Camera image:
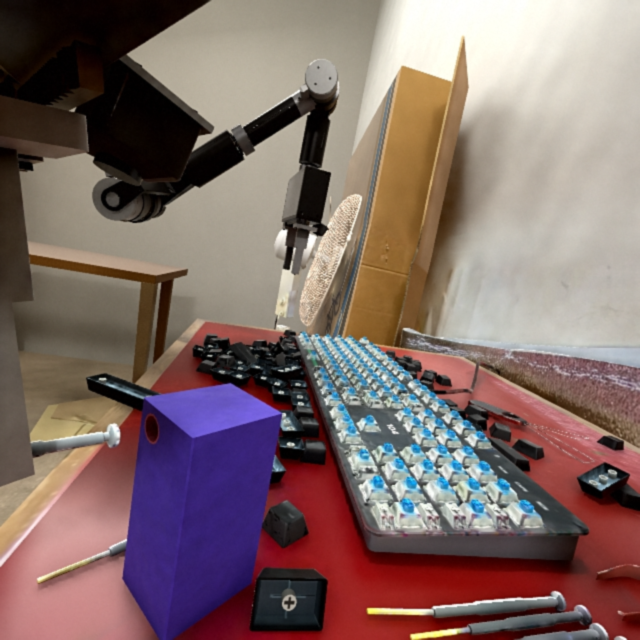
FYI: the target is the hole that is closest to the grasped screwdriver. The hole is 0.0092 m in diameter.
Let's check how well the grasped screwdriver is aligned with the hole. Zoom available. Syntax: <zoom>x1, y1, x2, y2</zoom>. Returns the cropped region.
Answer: <zoom>0, 300, 220, 520</zoom>
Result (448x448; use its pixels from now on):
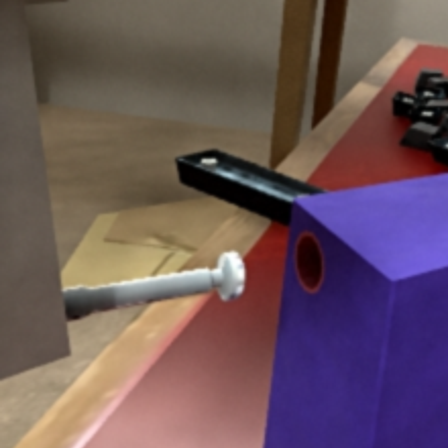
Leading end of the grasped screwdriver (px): (238, 274)
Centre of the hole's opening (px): (308, 261)
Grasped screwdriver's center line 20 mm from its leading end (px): (80, 302)
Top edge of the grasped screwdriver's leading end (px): (236, 251)
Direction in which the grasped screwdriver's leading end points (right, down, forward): [0.66, 0.05, 0.75]
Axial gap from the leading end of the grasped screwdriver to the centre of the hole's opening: 13 mm
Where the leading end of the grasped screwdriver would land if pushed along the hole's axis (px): (317, 256)

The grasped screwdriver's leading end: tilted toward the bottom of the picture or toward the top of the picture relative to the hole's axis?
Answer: Down

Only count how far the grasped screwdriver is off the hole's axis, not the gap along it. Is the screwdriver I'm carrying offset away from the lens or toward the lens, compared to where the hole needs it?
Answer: It's offset toward the lens.

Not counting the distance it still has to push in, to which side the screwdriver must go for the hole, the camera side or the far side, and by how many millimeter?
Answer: To the far side, 3 mm.

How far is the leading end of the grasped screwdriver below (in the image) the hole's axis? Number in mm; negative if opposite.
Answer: -1

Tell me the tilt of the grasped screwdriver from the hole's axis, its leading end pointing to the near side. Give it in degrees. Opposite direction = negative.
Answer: 1

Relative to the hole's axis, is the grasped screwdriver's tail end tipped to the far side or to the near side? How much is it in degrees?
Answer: Far side, 1 degree
